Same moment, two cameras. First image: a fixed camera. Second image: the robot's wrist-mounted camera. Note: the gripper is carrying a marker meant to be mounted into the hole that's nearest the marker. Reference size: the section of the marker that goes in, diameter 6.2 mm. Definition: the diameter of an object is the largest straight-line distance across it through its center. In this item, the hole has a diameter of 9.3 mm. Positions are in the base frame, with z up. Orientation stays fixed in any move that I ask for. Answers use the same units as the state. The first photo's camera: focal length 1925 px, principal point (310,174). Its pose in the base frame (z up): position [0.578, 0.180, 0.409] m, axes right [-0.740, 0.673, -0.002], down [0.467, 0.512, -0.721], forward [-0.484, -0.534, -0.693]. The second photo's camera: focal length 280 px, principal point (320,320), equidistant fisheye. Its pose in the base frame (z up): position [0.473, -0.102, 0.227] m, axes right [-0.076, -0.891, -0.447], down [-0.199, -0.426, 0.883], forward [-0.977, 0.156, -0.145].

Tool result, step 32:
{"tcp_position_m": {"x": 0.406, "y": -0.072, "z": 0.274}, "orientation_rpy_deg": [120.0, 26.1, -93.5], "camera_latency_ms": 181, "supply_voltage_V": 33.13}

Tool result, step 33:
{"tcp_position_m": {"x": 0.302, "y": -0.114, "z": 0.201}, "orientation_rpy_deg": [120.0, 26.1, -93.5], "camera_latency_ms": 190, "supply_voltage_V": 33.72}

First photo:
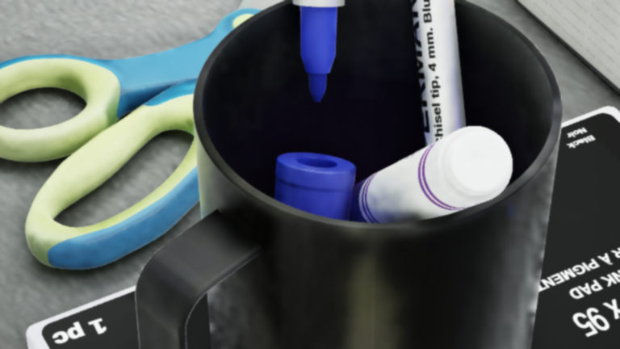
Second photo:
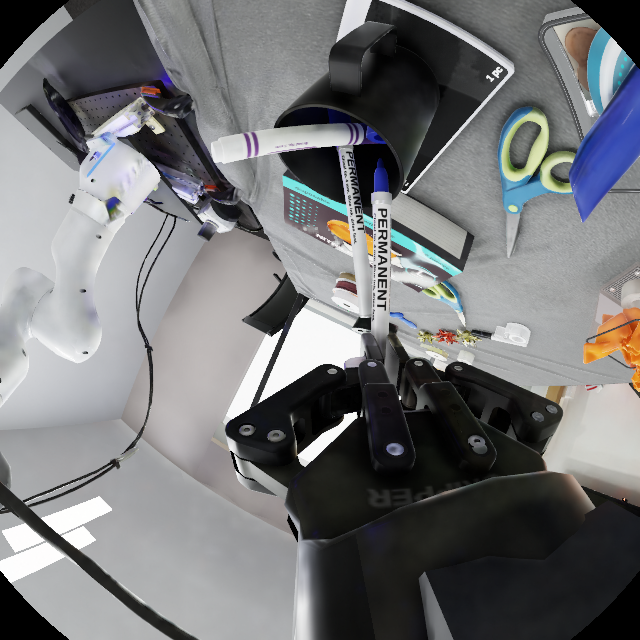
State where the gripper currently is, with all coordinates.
{"x": 0.302, "y": -0.114, "z": 0.201}
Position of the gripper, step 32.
{"x": 0.406, "y": -0.072, "z": 0.274}
